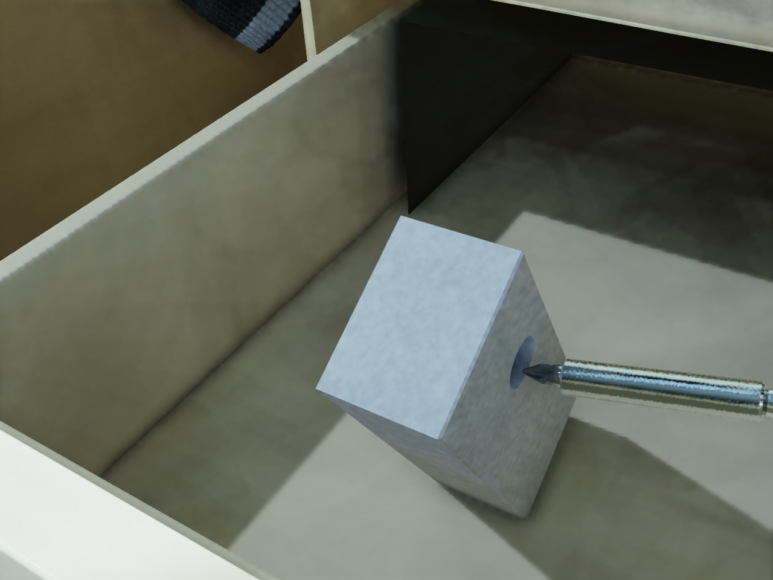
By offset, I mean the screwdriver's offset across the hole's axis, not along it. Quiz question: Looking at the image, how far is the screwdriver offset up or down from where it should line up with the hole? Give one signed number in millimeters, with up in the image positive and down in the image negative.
-2 mm

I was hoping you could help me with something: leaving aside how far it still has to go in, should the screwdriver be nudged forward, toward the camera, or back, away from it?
forward

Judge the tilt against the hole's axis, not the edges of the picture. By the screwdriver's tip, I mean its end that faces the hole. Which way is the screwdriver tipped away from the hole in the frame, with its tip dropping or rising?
dropping

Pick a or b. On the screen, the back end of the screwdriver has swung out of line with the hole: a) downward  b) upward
b
